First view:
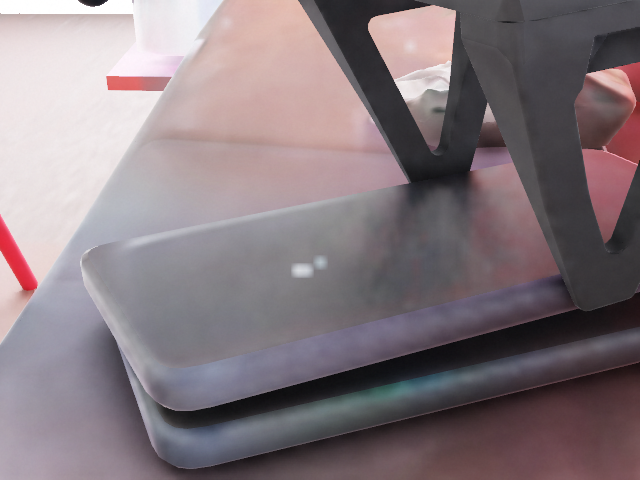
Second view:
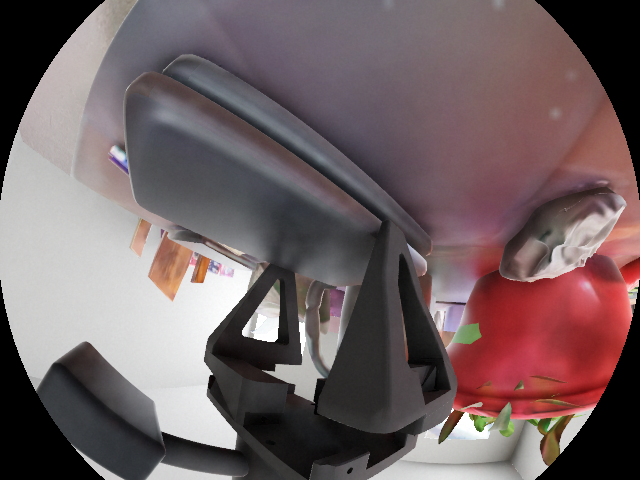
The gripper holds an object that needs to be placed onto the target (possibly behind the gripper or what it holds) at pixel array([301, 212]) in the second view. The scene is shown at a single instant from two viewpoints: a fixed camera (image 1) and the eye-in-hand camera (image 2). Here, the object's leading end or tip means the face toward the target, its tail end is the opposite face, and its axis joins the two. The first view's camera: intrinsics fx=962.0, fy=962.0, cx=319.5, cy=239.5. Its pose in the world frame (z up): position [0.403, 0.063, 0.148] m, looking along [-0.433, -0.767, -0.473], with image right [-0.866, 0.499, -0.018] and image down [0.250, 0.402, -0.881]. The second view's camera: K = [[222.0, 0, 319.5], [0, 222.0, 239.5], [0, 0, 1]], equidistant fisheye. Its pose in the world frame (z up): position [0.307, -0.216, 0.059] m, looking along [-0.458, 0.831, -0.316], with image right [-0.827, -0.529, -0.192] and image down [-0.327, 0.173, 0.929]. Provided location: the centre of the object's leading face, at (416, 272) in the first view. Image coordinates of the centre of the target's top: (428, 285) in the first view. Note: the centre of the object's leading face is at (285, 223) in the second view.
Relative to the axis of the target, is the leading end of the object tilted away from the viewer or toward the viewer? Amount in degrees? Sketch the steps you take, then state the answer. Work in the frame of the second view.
If it were straight, the object would be seen about 69° from end-on
It's seen about 63° from end-on
Its tail end leans 69 - 63 = 6° toward the viewer, so its leading end points away from the viewer
So: away, 6 deg
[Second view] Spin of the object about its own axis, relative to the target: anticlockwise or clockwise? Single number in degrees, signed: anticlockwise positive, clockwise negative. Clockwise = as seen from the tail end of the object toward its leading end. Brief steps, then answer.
Across its leading end, its midline runs from (134, 143) to (375, 270)
Matched to the target, that would run from (134, 143) to (375, 270)
So it's rolled about 0°
So: 0
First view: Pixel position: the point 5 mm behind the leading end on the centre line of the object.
(415, 254)
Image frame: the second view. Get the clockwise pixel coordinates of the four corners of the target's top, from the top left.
(161, 60), (435, 256), (346, 262), (147, 169)
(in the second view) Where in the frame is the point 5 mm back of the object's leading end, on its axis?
(283, 231)
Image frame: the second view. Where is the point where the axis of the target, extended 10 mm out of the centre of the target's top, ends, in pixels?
(297, 230)
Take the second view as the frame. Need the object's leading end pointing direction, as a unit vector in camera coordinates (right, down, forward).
[0.13, -0.90, 0.42]
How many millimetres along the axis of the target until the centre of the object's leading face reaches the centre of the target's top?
7.5 mm
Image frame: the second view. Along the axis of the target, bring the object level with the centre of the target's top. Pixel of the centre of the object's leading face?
(289, 209)
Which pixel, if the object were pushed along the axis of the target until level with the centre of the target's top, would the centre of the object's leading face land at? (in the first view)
(415, 296)
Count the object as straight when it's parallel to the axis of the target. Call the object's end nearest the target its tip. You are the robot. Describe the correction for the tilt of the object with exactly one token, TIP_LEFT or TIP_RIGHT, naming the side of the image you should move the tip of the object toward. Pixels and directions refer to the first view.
TIP_LEFT
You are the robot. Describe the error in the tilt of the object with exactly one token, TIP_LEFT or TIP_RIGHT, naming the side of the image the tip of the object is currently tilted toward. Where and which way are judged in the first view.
TIP_RIGHT
